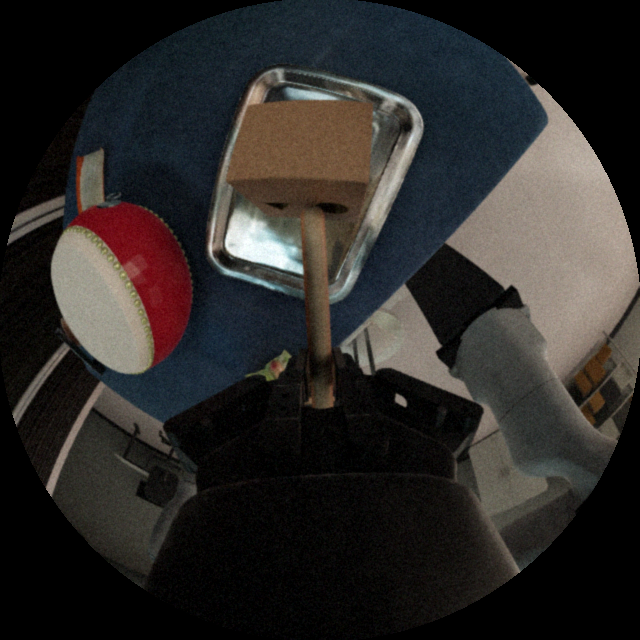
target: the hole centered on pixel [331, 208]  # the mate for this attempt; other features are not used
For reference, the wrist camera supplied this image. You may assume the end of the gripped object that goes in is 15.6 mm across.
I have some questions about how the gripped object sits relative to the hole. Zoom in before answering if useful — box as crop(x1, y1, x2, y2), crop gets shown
crop(250, 160, 380, 290)
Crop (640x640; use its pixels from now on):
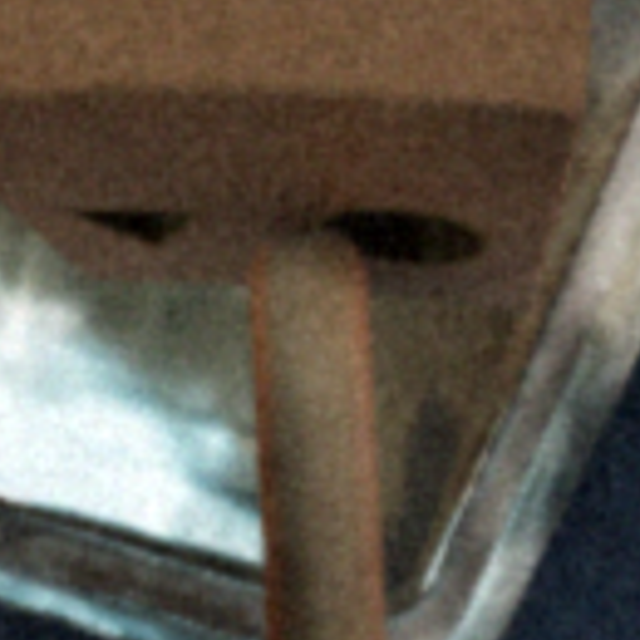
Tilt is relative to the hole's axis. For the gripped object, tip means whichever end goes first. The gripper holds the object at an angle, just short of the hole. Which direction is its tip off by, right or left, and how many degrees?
Left, 9.6 degrees
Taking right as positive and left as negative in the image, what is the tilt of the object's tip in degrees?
-9.6°
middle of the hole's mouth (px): (402,237)
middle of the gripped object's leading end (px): (305,236)
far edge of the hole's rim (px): (396,260)
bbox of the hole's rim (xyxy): [323, 210, 481, 262]
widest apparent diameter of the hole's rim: 159 px
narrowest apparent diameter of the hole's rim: 50 px
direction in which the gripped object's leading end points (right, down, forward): [-0.05, -0.99, -0.16]
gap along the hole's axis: 1.6 mm
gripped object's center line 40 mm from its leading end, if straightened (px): (269,523)
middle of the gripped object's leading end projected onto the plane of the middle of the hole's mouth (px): (307,225)
